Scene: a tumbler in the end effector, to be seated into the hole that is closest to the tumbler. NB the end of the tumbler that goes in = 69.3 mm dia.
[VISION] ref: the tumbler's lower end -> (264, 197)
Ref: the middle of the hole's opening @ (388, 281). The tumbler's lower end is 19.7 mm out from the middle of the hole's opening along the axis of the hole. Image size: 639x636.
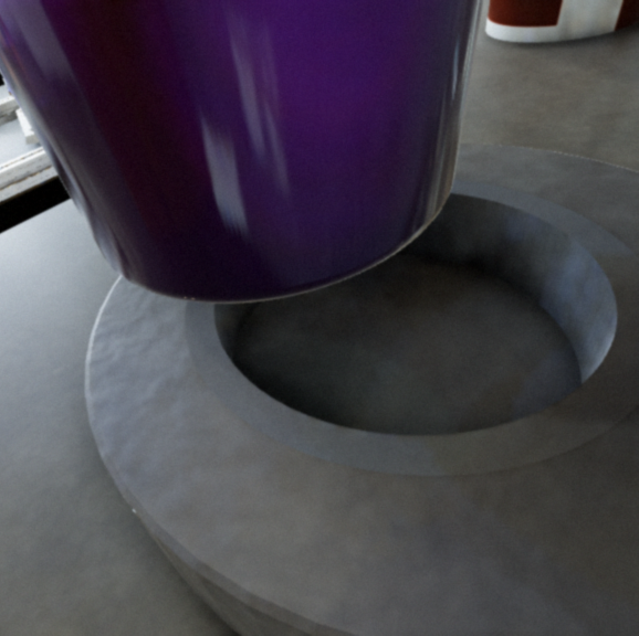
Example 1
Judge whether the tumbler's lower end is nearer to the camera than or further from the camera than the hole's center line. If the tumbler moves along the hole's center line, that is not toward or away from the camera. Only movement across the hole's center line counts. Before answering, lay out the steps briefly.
Lower end at (264, 197), hole at (388, 281)
Gap along the axis ≈ 19.7 mm
Pushed straight in, it lands at (277, 274)
Its miss has a component of 16.9 px further from the camera
Scale that way ≈ 2.85 px/mm
Offset = 16.9 / 2.85 = 5.9 mm
Answer: further
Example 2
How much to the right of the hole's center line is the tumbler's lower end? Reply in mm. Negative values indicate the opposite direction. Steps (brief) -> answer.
Lower end at (264, 197), hole at (388, 281)
Gap along the axis ≈ 19.7 mm
Pushed straight in, it lands at (277, 274)
Its miss has a component of 110.0 px to the left
Scale that way ≈ 4.74 px/mm
Offset = 110.0 / 4.74 = 23.2 mm
Answer: -23.2
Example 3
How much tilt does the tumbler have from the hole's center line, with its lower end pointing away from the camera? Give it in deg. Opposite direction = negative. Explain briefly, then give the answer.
Lower end at (264, 197)
30 mm back along its center line: (232, 30)
If it were straight, that would be at (235, 28)
The difference has a component of 0.9 px nearer to the camera
At about 1.61 px/mm, that's 0.9 / 1.61 = 0.6 mm
Its rear end leans asin(0.6 / 30) = 1° that way, so its lower end points further from the camera
Answer: +1
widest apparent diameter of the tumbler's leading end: 344 px
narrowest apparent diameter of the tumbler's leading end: 173 px
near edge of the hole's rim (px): (422, 435)
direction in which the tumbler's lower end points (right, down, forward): [0.24, 0.71, 0.66]
